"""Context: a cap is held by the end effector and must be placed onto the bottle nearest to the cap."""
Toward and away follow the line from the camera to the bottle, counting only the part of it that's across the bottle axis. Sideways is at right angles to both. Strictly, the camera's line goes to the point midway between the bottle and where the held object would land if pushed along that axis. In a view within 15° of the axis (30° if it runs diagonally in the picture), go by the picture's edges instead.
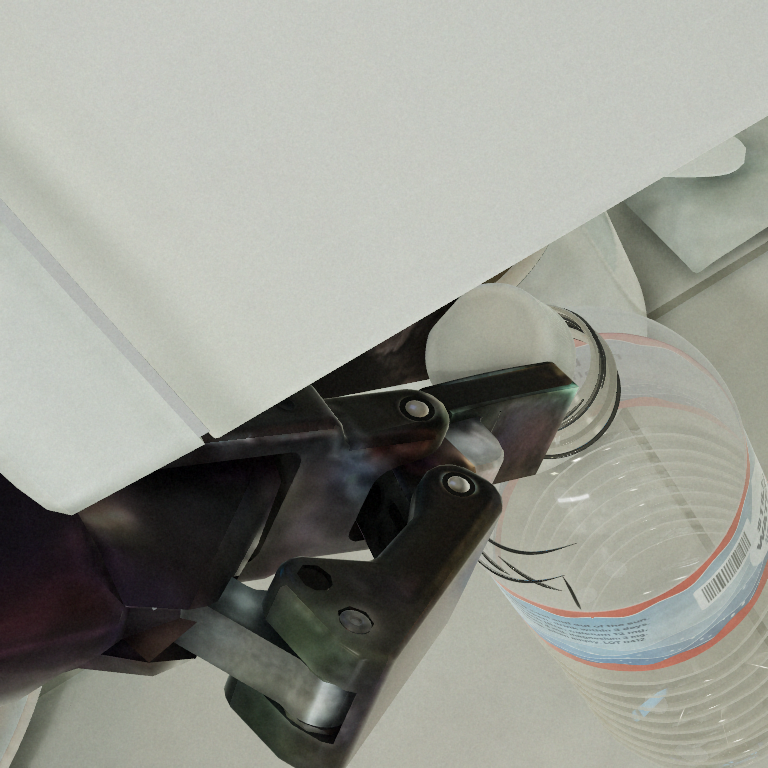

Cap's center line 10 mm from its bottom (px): (491, 350)

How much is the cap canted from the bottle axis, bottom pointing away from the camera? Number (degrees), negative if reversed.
1

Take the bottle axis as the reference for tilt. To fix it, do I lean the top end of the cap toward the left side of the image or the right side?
Right side

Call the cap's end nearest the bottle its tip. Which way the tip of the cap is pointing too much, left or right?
It points too much to the right.
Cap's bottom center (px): (512, 365)
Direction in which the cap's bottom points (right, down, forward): [0.42, 0.27, 0.87]
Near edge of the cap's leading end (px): (544, 419)
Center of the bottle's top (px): (533, 361)
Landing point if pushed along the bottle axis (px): (515, 371)
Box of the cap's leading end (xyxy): [449, 299, 576, 432]
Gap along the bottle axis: 2.9 mm
